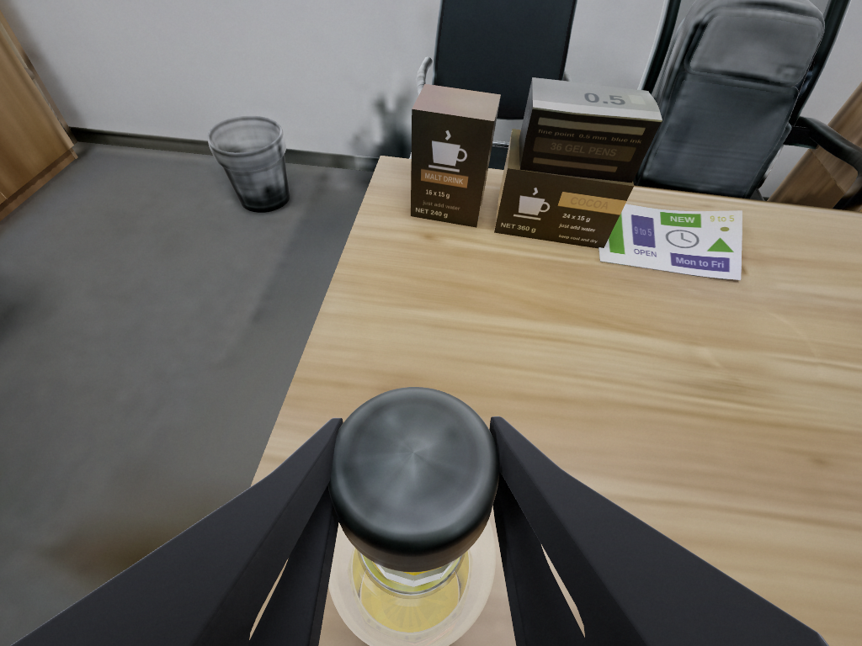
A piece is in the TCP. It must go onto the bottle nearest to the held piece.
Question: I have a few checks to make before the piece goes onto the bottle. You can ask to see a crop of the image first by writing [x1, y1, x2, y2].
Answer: [250, 300, 570, 620]
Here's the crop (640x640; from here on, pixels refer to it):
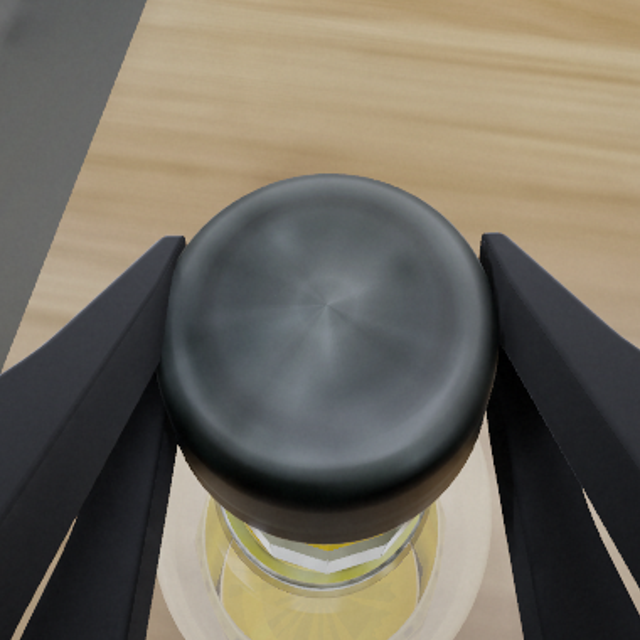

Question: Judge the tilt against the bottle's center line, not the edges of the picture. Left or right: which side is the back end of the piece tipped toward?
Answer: Left

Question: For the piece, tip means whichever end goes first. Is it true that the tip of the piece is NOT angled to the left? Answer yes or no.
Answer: yes

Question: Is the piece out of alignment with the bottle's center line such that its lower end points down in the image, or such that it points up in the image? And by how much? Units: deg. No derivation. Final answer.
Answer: down, 5 degrees

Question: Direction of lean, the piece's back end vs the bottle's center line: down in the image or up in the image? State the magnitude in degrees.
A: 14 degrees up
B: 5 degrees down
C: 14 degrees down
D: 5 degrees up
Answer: D

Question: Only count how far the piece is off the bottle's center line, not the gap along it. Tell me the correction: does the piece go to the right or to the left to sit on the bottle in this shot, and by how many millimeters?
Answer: To the right, 1 millimeter

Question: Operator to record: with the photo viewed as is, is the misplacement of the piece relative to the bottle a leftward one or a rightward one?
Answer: Leftward

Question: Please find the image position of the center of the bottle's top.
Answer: (330, 435)

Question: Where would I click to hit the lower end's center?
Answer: (329, 368)

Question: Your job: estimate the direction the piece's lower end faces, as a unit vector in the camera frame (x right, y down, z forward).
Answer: [-0.02, 0.69, 0.73]

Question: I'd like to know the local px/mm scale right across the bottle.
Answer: 6.0

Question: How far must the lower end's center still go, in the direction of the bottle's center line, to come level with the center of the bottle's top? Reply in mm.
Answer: Hard to tell when looking along the axis: roughly 26 to 43 mm. A side view would settle it.

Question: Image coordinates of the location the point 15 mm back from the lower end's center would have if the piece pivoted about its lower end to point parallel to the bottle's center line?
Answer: (331, 328)

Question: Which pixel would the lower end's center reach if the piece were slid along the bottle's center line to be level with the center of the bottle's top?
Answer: (325, 436)

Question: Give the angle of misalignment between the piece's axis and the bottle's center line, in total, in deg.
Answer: 6 degrees
